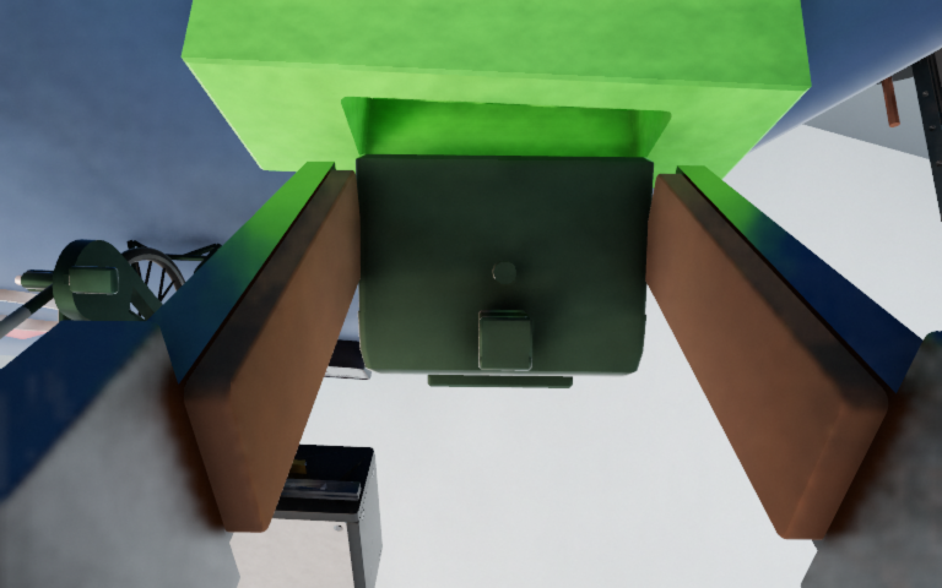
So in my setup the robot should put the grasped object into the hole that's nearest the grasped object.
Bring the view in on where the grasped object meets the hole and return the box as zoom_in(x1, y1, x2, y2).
zoom_in(170, 0, 750, 580)
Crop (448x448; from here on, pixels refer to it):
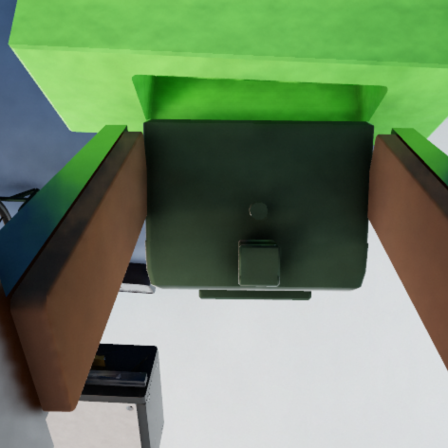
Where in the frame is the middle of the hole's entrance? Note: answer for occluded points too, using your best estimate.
(257, 106)
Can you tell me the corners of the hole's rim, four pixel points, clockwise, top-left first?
(129, 74), (390, 86), (361, 132), (147, 123)
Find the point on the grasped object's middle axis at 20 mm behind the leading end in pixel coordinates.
(255, 226)
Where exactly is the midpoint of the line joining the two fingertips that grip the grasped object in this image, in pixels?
(257, 170)
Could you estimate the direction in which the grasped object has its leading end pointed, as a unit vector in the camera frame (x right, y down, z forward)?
[0.01, -1.00, -0.09]
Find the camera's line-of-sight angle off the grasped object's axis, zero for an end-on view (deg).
81.8
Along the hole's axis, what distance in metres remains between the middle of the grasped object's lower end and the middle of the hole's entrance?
0.004 m
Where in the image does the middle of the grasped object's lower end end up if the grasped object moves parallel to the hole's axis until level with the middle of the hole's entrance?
(257, 107)
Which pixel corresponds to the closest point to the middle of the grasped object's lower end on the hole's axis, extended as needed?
(256, 124)
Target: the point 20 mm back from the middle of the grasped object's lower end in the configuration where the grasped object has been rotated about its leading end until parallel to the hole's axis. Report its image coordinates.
(253, 223)
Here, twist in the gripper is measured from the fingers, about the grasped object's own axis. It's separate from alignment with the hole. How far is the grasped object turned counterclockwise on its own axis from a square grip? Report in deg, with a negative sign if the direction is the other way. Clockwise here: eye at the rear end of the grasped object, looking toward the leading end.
-0.2
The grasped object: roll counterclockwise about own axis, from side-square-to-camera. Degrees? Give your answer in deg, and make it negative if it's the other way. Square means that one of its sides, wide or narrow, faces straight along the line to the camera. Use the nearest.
-2.9
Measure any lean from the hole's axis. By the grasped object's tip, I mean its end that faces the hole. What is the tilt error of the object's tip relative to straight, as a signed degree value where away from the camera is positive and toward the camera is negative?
-20.5°
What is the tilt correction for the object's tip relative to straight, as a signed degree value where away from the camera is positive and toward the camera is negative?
+20.5°
